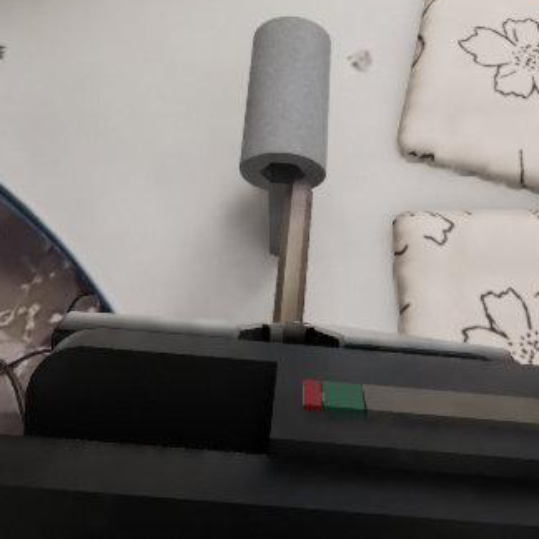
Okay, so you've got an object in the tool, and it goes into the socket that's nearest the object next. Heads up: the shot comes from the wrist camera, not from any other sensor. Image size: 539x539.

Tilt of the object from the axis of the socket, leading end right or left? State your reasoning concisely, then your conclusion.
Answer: Leading end at (300, 184)
30 mm back along its center line: (289, 300)
If it were straight, that would be at (293, 301)
The difference has a component of 3.6 px left
At about 4.41 px/mm, that's 3.6 / 4.41 = 0.8 mm
Its tail end leans asin(0.8 / 30) = 2° that way, so its leading end points right
Answer: Right
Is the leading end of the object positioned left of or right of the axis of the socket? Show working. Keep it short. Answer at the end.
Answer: Leading end at (300, 184), socket at (282, 173)
Gap along the axis ≈ 1.4 mm
Pushed straight in, it lands at (300, 179)
Its miss has a component of 17.8 px right
Scale that way ≈ 4.03 px/mm
Offset = 17.8 / 4.03 = 4.4 mm
Answer: Right
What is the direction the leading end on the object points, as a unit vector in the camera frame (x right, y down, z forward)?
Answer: [0.07, -0.87, 0.49]
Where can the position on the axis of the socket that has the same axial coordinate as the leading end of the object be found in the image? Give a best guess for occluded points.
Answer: (282, 178)
